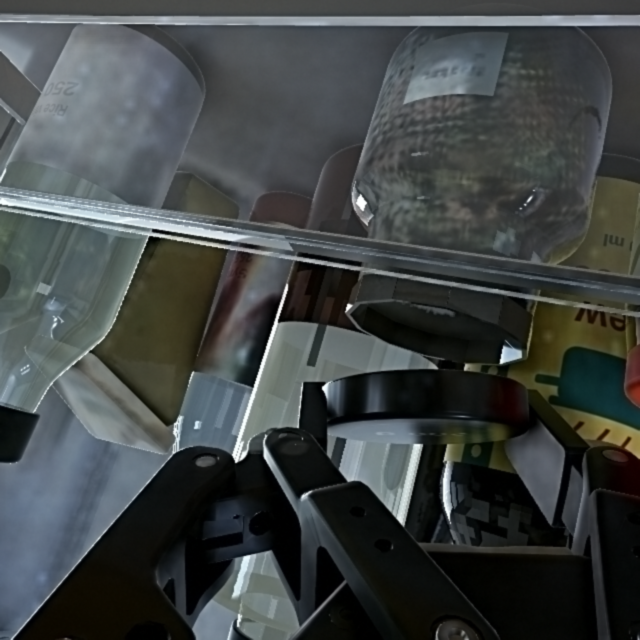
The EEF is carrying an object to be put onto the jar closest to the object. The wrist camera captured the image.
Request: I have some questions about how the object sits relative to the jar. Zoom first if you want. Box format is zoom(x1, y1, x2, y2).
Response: zoom(260, 220, 580, 540)
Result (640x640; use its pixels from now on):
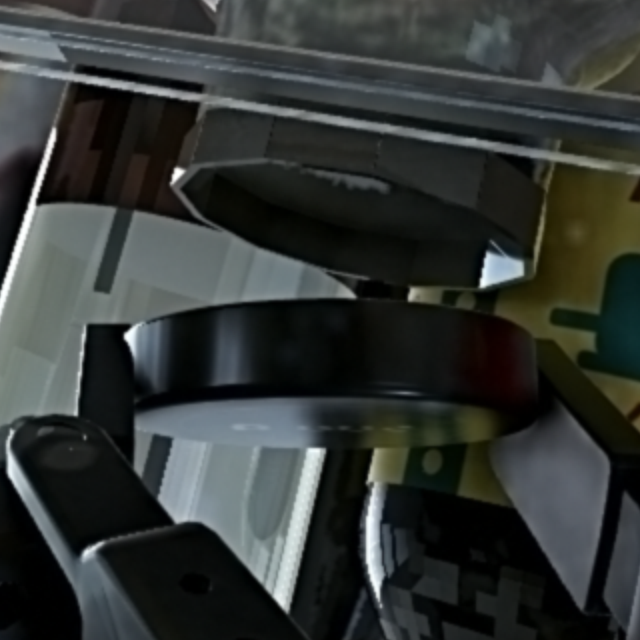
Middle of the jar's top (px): (346, 232)
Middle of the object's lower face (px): (320, 344)
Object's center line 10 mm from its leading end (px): (322, 413)
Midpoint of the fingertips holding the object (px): (307, 379)
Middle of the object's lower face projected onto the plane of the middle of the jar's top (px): (345, 247)
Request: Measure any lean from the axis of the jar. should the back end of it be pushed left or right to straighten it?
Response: left
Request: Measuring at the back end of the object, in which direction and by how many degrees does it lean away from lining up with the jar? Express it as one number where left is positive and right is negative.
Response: -15°
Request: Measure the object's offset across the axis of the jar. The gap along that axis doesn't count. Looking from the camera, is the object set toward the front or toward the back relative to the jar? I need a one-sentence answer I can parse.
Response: It is set toward the back.
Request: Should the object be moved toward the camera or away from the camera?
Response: toward the camera
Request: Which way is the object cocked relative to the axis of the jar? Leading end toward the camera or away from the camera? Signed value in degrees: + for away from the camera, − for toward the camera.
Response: 2
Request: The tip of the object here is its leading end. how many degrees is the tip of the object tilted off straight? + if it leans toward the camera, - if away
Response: -2°
